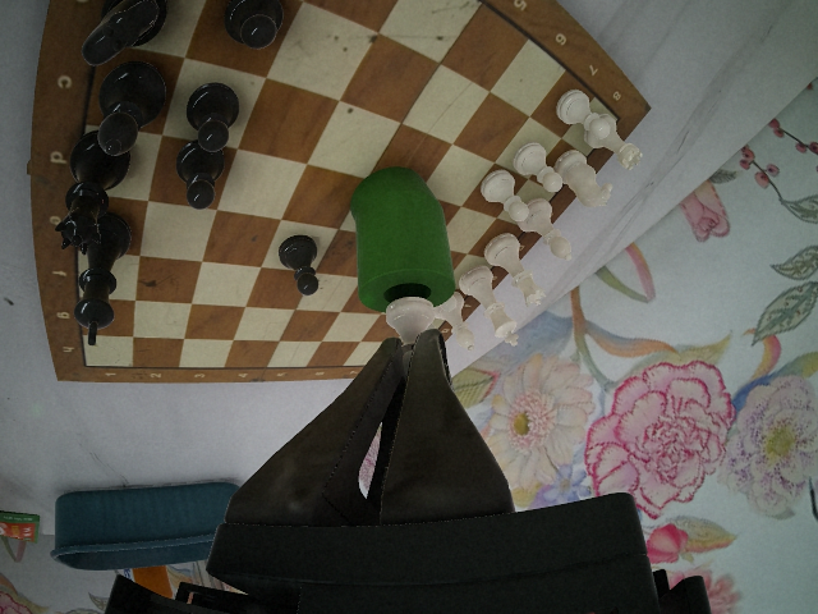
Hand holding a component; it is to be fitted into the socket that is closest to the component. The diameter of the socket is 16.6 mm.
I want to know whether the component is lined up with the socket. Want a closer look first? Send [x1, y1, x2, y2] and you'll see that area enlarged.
[340, 230, 470, 360]
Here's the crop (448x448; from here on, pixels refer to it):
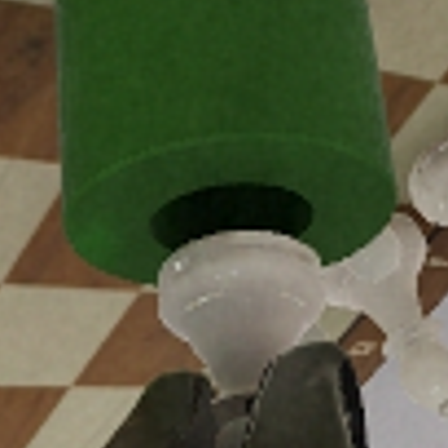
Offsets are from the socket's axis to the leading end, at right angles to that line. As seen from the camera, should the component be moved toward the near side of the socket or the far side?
far
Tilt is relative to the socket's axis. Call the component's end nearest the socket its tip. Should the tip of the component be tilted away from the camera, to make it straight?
No
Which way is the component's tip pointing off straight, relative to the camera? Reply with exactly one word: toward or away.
away
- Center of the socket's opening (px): (231, 222)
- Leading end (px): (240, 272)
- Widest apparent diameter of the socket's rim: 165 px
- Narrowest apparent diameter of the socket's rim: 72 px
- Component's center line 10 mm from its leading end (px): (247, 366)
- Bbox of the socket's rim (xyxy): [149, 183, 313, 257]
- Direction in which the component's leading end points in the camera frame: [-0.07, -0.86, 0.50]
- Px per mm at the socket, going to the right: 10.0
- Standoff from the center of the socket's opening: 7 mm
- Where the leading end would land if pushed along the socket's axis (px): (233, 203)
